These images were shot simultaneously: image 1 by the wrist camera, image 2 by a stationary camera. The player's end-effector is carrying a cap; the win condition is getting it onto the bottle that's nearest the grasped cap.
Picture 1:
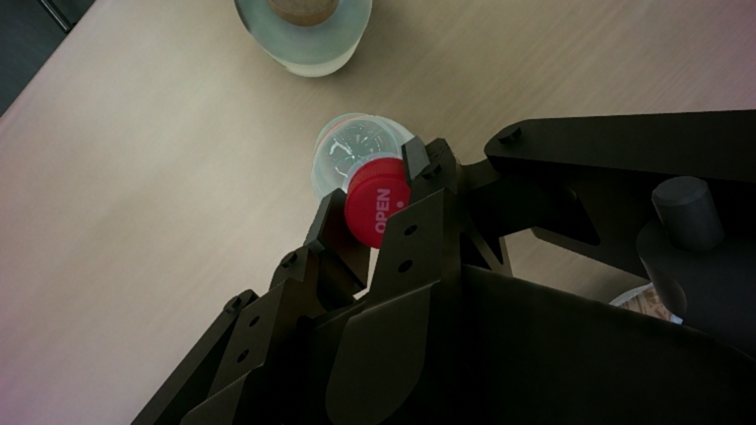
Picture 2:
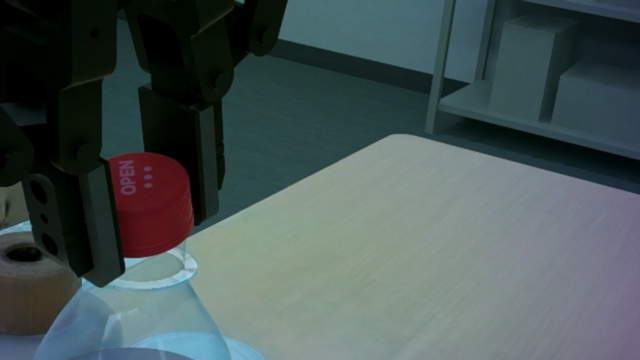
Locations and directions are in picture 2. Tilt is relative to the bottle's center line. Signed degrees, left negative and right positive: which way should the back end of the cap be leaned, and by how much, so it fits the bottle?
+7°
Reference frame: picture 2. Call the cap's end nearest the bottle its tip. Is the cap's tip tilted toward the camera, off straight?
No.
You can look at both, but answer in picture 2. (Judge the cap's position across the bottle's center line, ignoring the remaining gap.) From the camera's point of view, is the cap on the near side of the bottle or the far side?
The far side.
